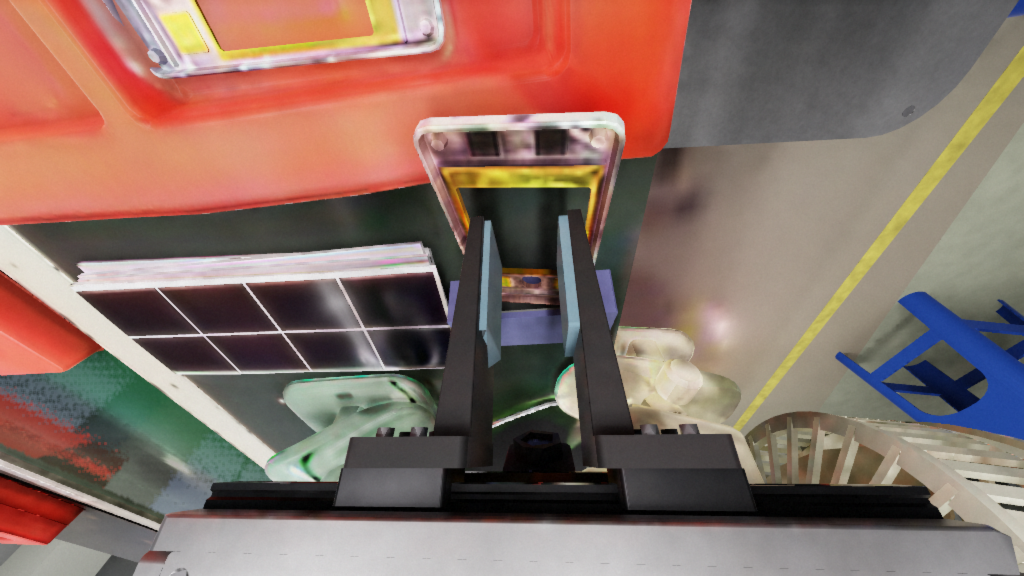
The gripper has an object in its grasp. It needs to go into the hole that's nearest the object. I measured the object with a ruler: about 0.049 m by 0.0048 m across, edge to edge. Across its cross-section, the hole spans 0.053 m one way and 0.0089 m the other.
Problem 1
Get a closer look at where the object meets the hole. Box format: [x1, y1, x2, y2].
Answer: [400, 60, 700, 360]
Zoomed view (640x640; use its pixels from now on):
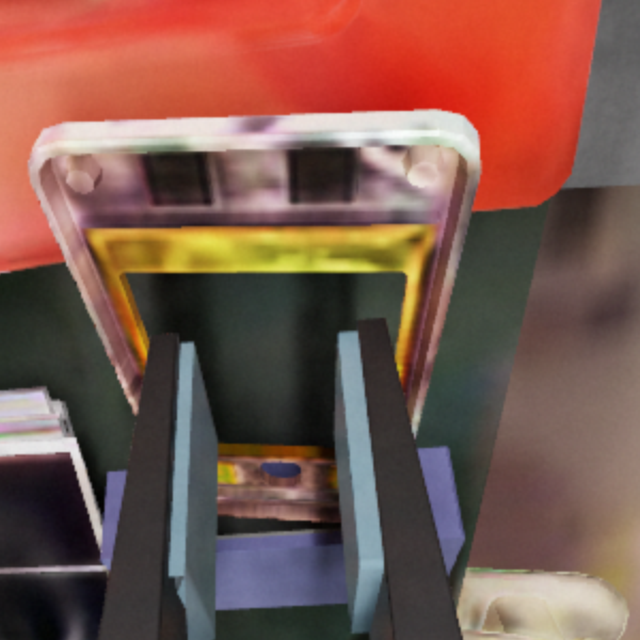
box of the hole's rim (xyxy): [162, 489, 394, 539]
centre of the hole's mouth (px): [276, 514]
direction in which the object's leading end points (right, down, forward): [0.11, 0.45, 0.89]

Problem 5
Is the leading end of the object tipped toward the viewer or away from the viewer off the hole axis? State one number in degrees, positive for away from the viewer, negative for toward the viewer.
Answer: +1

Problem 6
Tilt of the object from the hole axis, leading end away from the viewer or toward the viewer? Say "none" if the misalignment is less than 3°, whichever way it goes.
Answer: none
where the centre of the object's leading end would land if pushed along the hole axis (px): [285, 513]
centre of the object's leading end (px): [284, 510]
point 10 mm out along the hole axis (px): [272, 495]
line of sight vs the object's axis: 25°

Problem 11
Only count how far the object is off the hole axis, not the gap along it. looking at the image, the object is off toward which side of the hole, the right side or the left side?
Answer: the right side

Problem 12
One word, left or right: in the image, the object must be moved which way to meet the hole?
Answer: left
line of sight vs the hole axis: 25°

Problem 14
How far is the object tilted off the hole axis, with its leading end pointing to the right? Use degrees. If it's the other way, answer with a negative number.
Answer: -1

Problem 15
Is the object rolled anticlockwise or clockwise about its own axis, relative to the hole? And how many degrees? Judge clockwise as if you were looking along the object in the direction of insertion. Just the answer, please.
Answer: clockwise, 7°

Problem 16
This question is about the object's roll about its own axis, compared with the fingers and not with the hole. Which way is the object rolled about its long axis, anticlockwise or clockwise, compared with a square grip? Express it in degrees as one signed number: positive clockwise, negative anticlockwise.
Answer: +6
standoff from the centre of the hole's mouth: 1.4 mm
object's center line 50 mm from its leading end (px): [270, 382]
